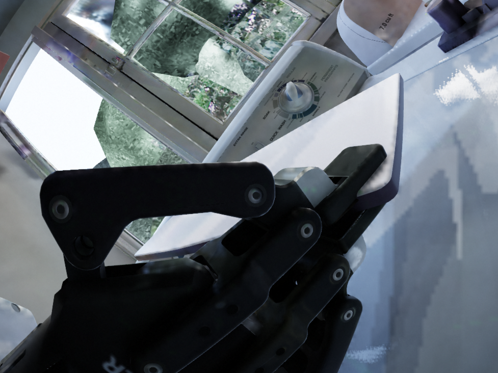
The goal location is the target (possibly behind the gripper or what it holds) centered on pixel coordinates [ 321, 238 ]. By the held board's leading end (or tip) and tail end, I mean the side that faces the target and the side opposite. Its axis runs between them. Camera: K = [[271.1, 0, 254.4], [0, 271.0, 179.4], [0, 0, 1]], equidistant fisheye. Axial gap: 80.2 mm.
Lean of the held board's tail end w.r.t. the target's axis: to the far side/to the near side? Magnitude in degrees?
10° to the near side

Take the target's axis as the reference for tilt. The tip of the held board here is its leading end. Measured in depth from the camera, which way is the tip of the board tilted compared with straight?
Away from the camera

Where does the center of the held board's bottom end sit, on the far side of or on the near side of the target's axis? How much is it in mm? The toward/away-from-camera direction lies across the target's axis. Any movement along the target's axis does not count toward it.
Can't tell exactly from this view: somewhere between 6.0 mm to the near side and 4.0 mm to the far side. I'd look again from closer, or from another side.

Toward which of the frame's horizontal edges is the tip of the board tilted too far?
Toward the bottom edge

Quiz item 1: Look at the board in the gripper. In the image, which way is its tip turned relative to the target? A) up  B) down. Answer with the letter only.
B
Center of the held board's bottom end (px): (247, 186)
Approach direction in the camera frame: [0.81, 0.59, 0.06]
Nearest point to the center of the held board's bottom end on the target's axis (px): (247, 185)
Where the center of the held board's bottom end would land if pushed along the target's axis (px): (320, 239)
